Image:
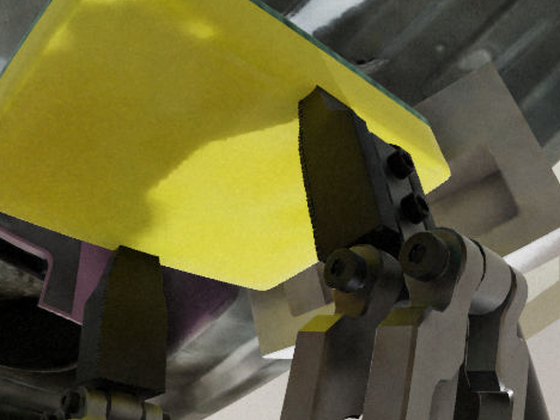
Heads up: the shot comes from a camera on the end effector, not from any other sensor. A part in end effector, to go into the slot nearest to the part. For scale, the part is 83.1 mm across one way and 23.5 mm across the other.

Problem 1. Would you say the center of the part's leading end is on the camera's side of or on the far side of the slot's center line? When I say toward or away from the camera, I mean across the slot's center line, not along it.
Far side
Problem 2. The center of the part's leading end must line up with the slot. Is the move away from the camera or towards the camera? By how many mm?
Towards, 13.6 mm
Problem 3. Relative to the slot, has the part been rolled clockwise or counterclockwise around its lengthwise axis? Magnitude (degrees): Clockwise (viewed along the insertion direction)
Counterclockwise, 2°
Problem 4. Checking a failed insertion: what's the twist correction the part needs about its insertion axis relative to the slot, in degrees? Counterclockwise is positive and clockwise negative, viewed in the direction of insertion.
-2°
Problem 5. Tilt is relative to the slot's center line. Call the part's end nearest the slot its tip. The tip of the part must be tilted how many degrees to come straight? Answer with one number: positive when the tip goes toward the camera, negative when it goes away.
-11°
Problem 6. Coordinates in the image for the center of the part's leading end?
[343, 213]
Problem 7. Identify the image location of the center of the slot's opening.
[387, 235]
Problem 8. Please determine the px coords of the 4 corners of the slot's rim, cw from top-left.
[274, 248], [485, 140], [521, 213], [291, 318]
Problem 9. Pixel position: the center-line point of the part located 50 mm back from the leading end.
[233, 167]
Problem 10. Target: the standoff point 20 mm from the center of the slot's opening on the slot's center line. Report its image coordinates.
[364, 223]
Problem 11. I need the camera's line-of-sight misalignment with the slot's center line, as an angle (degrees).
25°
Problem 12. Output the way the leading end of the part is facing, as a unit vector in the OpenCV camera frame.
[0.73, 0.42, 0.54]
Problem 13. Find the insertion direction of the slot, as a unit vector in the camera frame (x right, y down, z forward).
[0.58, 0.43, 0.69]
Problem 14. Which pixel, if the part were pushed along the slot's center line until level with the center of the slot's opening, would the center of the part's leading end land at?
[357, 220]
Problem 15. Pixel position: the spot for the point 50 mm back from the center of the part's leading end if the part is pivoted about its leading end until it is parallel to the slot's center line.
[260, 169]
